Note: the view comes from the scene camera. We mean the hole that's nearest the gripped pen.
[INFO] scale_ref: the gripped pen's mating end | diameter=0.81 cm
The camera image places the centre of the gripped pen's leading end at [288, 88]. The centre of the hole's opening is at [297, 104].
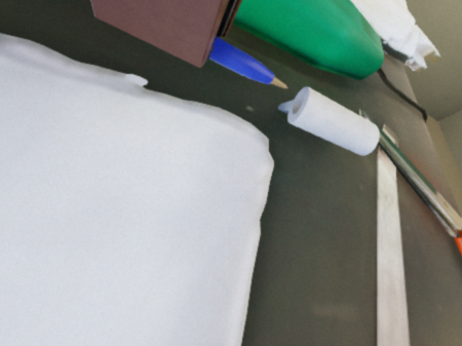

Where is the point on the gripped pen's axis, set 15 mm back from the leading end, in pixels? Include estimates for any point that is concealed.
[255, 70]
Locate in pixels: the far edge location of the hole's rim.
[295, 102]
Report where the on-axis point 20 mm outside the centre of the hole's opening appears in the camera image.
[253, 81]
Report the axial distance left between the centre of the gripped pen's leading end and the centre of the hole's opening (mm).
6.2
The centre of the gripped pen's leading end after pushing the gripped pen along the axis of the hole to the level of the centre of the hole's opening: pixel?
[301, 95]
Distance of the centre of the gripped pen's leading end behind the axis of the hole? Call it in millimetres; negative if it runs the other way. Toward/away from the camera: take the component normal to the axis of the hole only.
+1.9
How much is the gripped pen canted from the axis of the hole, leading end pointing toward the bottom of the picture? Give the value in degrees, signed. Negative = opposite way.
+1
